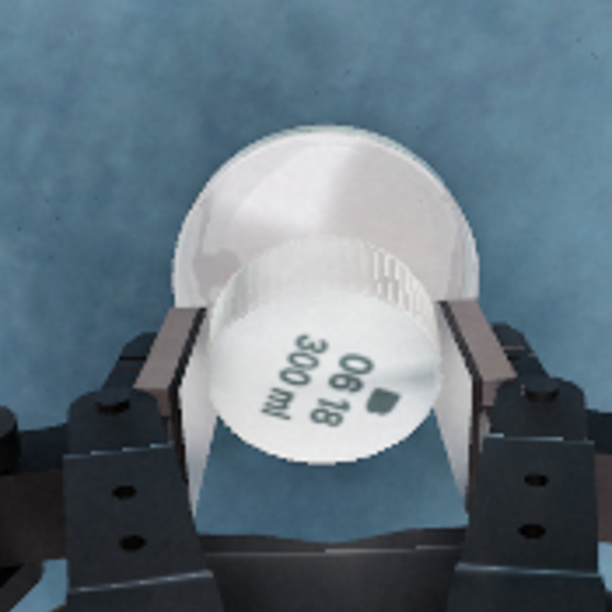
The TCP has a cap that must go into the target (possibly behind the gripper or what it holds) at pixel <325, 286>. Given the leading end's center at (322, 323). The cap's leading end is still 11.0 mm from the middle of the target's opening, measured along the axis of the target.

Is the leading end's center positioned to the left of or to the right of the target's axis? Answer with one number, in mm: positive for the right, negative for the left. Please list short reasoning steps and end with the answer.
Leading end at (322, 323), target at (325, 286)
Gap along the axis ≈ 11.0 mm
Pushed straight in, it lands at (323, 302)
Its miss has a component of 2.7 px to the left
Scale that way ≈ 5.13 px/mm
Offset = 2.7 / 5.13 = 0.5 mm
=> -0.5
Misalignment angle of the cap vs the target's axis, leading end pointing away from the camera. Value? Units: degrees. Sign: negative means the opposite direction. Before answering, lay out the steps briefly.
If it were straight, the cap would be seen about 22° from end-on
It's seen about 38° from end-on
Its rear end leans 38 - 22 = 16° further from the camera, so its leading end points nearer to the camera
=> -16
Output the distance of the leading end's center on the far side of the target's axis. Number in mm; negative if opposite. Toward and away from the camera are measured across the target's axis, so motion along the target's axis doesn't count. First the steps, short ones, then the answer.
Leading end at (322, 323), target at (325, 286)
Gap along the axis ≈ 11.0 mm
Pushed straight in, it lands at (323, 302)
Its miss has a component of 16.4 px further from the camera
Scale that way ≈ 4.81 px/mm
Offset = 16.4 / 4.81 = 3.4 mm
=> 3.4
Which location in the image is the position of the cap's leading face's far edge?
(321, 401)
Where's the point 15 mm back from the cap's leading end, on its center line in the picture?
(324, 377)
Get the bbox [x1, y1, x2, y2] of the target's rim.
[178, 139, 473, 418]
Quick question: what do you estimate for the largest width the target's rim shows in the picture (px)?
296 px
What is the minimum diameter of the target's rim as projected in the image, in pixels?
278 px
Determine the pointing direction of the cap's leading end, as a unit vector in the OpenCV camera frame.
[-0.02, -0.49, 0.87]
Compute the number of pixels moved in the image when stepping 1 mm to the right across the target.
5.1
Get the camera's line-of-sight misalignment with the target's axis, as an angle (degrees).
19°
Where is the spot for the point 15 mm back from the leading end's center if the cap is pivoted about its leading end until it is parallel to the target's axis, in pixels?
(322, 356)
